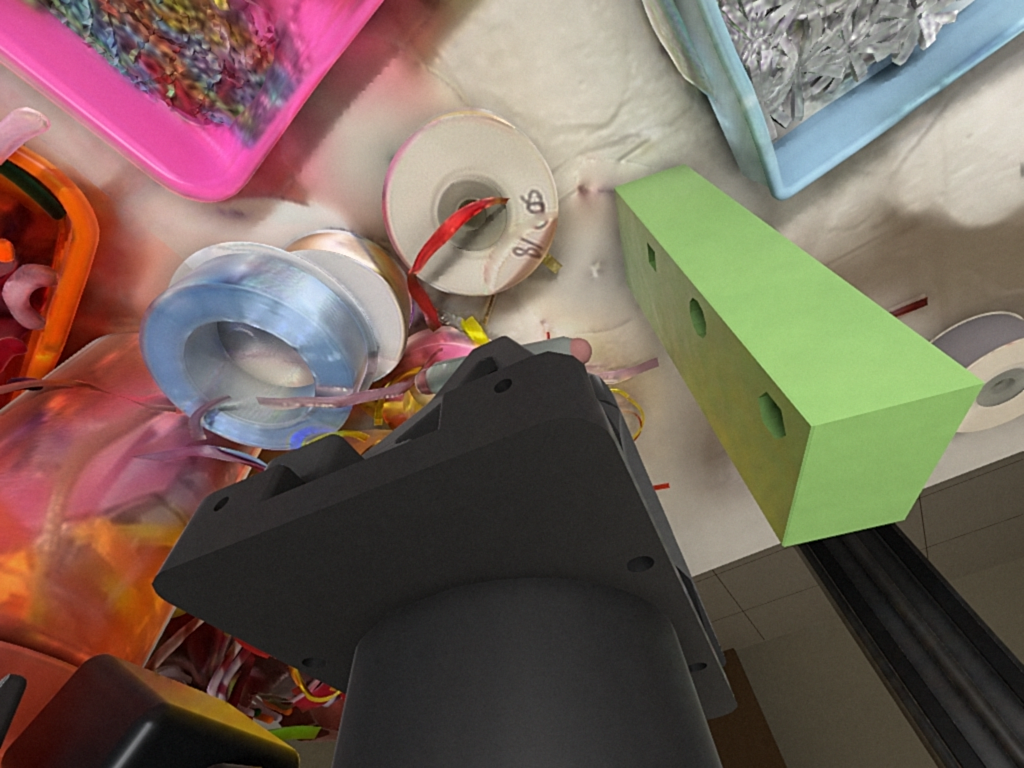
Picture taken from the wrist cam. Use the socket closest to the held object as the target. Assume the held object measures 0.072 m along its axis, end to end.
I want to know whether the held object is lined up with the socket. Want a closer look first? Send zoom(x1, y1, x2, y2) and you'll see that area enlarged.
zoom(520, 210, 730, 420)
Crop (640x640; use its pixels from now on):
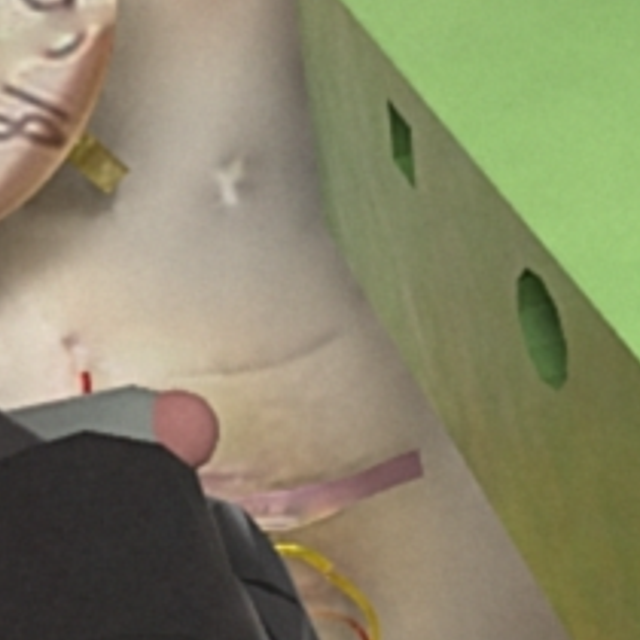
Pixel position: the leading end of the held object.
x=215, y=424
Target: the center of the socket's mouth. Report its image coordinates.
x=541, y=329
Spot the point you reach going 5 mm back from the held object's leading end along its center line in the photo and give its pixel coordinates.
x=171, y=433
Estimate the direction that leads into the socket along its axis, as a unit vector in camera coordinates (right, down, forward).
[0.96, -0.27, -0.12]
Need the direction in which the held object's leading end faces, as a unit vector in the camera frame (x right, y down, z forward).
[0.87, -0.15, -0.47]
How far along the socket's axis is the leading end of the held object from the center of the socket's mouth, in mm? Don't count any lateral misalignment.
33 mm
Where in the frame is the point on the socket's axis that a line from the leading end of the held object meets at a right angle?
x=218, y=422
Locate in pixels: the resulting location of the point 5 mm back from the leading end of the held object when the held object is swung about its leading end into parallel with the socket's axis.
x=169, y=438
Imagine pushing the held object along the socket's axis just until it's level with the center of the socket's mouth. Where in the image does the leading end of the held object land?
x=529, y=334
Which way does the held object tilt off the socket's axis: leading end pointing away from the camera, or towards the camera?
Towards
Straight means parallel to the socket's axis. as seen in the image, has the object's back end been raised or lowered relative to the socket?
it's been raised.
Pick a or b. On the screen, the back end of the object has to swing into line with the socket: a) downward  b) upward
a
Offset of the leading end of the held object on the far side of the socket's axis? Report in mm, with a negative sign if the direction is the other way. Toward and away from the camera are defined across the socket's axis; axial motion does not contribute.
4
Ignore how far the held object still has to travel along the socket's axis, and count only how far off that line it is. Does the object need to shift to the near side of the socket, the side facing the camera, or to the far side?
near
